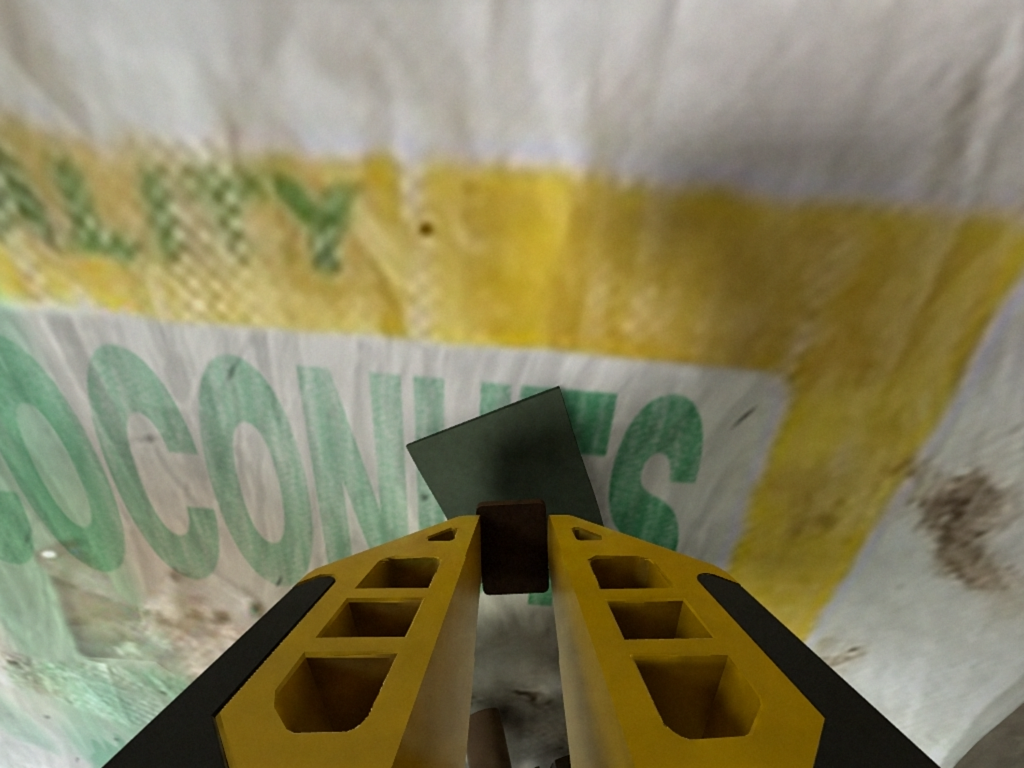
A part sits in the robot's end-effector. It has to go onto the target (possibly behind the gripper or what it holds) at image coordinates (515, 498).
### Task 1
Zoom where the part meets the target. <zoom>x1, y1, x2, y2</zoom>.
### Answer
<zoom>230, 190, 690, 650</zoom>
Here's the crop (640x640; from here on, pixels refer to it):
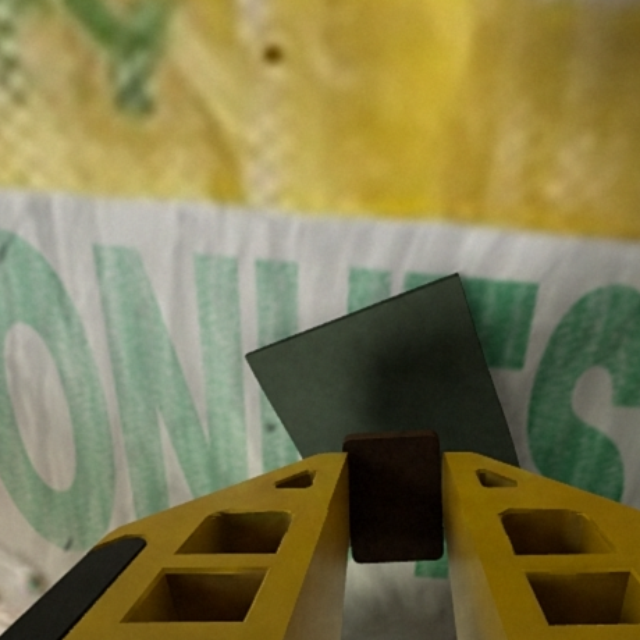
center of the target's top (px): [396, 428]
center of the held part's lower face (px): [394, 494]
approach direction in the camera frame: [0.02, -0.40, 0.92]
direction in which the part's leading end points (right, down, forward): [0.00, -0.22, 0.97]
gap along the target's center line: 24.1 mm
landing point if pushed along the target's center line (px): [396, 406]
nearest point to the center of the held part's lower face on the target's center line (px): [394, 519]

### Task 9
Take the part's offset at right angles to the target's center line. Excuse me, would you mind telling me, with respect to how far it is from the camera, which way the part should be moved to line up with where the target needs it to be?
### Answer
Farther from the camera

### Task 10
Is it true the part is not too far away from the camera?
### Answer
Yes

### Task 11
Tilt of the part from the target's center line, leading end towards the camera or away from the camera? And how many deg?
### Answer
10.4° away

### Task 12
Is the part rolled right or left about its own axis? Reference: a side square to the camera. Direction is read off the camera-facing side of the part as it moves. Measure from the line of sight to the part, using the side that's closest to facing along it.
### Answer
left
